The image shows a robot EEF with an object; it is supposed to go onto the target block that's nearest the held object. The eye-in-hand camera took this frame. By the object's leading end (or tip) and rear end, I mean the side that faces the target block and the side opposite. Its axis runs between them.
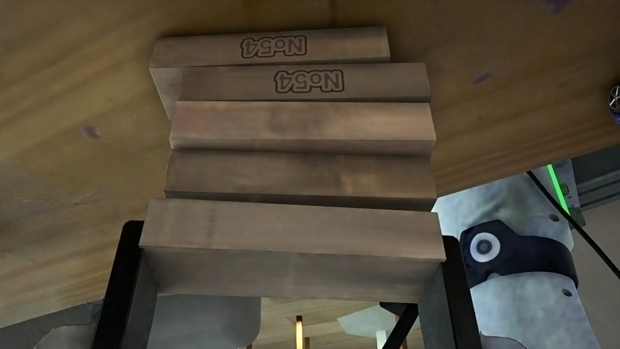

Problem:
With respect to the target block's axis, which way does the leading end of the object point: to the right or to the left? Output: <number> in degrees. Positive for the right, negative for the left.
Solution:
1
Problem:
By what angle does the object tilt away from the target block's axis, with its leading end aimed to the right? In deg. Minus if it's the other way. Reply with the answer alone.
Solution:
1
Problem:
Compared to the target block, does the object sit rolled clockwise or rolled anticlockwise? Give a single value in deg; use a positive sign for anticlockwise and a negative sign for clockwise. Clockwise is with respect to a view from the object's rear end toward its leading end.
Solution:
-1
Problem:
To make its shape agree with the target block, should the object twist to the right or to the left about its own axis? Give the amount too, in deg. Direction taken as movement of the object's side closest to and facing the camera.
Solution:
left, 1 degree
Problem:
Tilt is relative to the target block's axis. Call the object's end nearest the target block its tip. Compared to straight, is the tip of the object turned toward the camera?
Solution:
No
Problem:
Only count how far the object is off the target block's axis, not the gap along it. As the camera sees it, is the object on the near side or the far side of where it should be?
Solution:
the near side
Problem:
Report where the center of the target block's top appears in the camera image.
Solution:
[300, 218]
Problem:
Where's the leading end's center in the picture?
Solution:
[293, 230]
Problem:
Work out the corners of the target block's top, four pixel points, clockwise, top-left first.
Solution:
[161, 190], [439, 198], [417, 241], [173, 236]
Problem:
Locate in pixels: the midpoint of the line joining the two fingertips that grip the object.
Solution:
[293, 222]
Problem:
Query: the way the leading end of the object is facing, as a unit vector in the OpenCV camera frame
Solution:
[0.00, -0.77, 0.64]
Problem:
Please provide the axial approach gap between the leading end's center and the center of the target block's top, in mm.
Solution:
6.3 mm
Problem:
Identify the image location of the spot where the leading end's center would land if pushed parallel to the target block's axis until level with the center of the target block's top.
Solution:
[293, 211]
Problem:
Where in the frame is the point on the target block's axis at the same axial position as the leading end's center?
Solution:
[300, 237]
